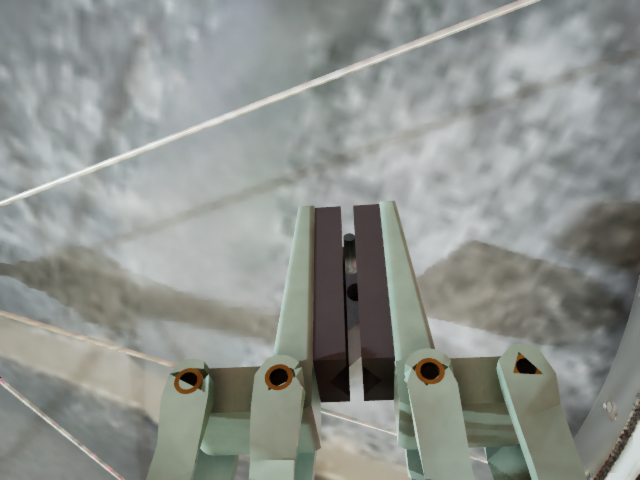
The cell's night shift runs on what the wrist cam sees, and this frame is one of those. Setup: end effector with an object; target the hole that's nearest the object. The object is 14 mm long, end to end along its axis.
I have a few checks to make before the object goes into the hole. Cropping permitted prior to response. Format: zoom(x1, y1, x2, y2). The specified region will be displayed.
zoom(300, 220, 400, 320)
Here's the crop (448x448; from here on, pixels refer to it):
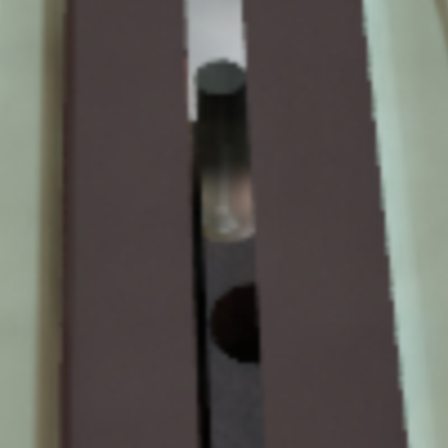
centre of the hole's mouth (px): [256, 323]
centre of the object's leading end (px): [227, 218]
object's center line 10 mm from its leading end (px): [222, 115]
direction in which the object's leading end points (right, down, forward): [0.08, 0.74, 0.67]
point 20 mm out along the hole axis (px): [251, 172]

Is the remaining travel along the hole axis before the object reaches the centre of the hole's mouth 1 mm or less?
no
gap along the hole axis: 10.8 mm

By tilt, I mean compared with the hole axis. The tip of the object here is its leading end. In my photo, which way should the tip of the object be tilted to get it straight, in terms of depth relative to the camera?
Away from the camera

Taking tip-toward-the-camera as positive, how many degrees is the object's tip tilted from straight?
12 degrees

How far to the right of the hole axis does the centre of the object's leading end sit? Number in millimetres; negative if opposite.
-1.8

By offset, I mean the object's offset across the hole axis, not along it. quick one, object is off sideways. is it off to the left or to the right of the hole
to the left

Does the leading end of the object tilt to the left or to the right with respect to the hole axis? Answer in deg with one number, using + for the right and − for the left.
0

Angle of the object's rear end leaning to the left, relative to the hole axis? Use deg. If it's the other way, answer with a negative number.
0

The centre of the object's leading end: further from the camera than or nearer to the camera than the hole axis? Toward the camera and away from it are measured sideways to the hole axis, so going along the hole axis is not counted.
further
